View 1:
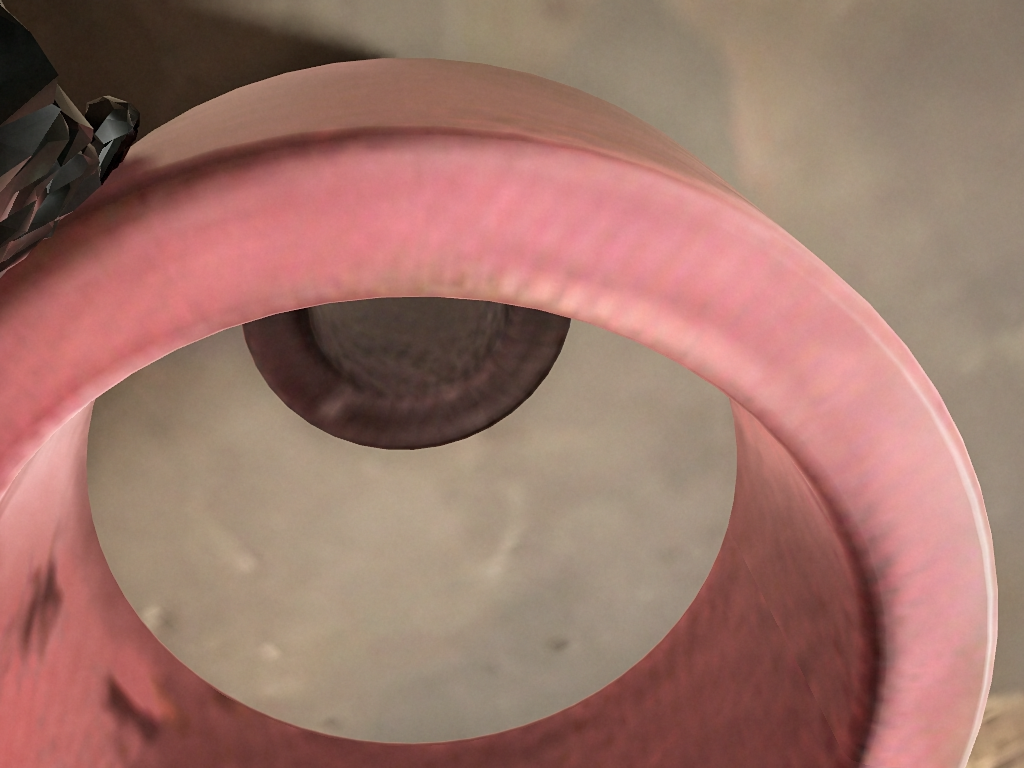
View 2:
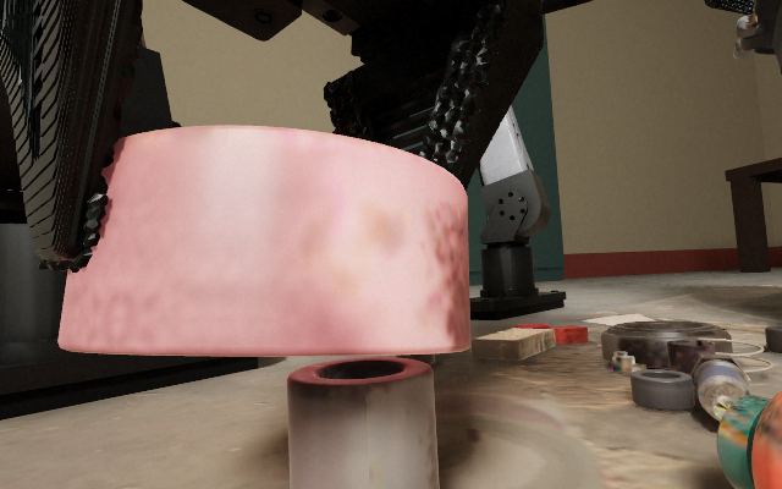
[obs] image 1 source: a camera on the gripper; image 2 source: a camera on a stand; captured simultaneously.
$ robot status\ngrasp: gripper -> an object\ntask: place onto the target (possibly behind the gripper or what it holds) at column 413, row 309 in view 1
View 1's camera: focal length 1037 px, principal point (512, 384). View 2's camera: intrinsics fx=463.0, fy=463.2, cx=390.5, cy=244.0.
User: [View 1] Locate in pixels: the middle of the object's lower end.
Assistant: (420, 489)
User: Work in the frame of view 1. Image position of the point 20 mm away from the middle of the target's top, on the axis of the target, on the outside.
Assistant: (444, 432)
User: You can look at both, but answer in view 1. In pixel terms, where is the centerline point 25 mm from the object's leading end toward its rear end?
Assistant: (420, 689)
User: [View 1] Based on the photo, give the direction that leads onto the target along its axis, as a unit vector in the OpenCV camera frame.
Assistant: [-0.18, -0.46, 0.87]
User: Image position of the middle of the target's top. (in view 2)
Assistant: (360, 368)
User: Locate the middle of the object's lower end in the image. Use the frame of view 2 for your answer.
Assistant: (283, 348)
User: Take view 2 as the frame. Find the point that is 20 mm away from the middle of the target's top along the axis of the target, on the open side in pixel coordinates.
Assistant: (356, 264)
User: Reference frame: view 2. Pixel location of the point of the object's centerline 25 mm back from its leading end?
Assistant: (289, 219)
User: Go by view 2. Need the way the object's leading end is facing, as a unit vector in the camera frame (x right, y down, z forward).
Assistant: [-0.01, 0.98, -0.19]
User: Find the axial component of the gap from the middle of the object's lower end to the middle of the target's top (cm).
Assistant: 0.5 cm
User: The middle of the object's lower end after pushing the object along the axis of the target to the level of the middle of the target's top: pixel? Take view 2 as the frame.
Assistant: (284, 374)
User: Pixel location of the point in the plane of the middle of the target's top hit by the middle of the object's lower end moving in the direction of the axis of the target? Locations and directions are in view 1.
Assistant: (414, 459)
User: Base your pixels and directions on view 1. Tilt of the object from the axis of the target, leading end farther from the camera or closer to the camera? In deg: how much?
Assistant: farther, 5°
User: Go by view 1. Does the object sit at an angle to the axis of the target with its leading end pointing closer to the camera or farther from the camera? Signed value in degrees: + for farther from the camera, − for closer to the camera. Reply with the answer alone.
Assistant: 5
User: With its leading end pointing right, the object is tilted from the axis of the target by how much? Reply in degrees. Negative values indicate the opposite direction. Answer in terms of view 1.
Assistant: 5
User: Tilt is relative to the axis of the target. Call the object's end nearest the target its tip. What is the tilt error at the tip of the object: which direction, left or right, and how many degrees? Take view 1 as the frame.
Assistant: Right, 5°
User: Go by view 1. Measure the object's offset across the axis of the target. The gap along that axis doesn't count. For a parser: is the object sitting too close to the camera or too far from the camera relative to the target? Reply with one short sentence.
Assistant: It is too far from the camera.
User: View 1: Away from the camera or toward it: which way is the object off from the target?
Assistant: away
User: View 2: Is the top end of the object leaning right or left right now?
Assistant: Right
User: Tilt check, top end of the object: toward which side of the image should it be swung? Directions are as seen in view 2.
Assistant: Left
